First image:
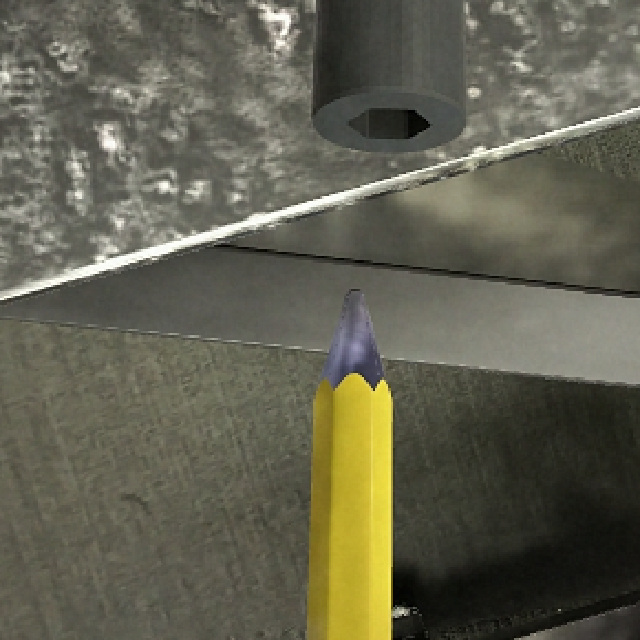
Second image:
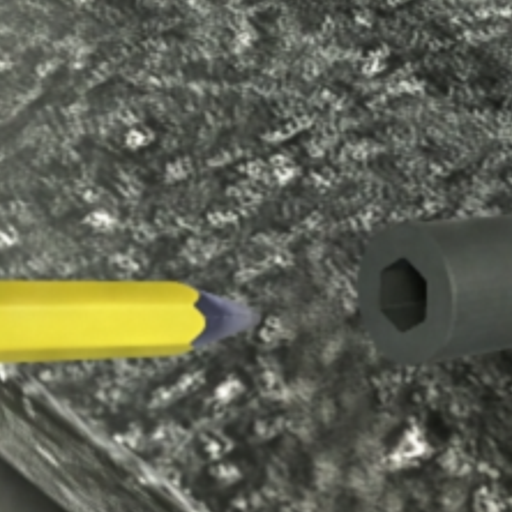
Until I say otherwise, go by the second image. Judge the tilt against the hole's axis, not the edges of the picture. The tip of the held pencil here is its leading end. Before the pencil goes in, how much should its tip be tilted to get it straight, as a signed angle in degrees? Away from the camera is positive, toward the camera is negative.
-5°
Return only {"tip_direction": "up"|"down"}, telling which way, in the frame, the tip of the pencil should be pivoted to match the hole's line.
{"tip_direction": "up"}
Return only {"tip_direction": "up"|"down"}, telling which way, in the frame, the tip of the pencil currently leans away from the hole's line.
{"tip_direction": "down"}
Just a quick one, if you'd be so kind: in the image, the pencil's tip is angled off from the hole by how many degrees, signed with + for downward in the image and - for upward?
+5°
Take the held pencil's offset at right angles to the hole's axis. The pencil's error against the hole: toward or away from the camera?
Away
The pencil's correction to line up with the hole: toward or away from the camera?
Toward
